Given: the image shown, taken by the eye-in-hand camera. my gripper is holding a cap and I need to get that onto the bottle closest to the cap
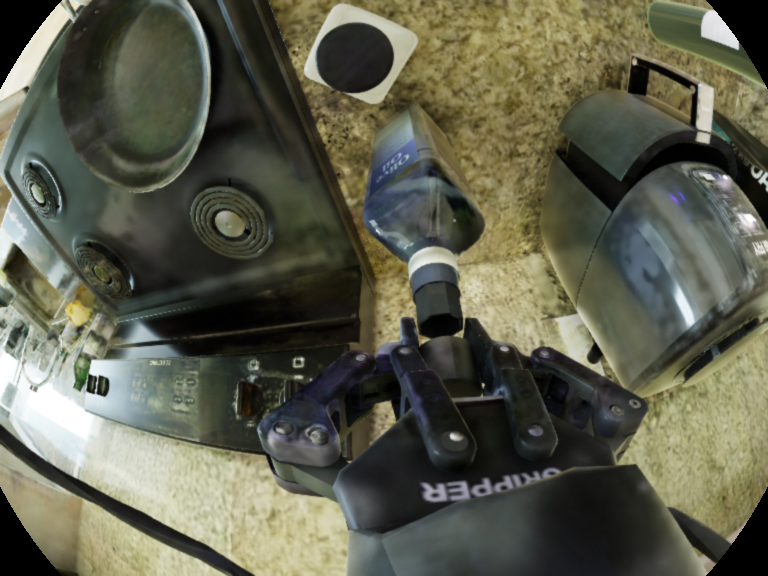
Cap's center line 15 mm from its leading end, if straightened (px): [447, 382]
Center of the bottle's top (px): [440, 327]
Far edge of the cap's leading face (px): [446, 373]
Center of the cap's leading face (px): [444, 356]
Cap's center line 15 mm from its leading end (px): [447, 379]
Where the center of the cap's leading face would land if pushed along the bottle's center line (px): [441, 329]

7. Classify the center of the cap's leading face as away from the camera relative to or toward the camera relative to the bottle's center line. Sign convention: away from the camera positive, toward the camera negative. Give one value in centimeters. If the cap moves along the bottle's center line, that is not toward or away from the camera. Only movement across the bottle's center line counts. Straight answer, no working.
0.24

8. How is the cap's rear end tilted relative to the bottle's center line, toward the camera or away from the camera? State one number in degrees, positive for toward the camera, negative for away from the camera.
11

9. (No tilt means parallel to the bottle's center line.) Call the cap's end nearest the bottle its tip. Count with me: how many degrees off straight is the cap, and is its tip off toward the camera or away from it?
11 degrees, away from the camera.
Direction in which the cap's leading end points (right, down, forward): [0.03, -0.61, 0.79]
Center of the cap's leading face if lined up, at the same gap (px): [444, 354]
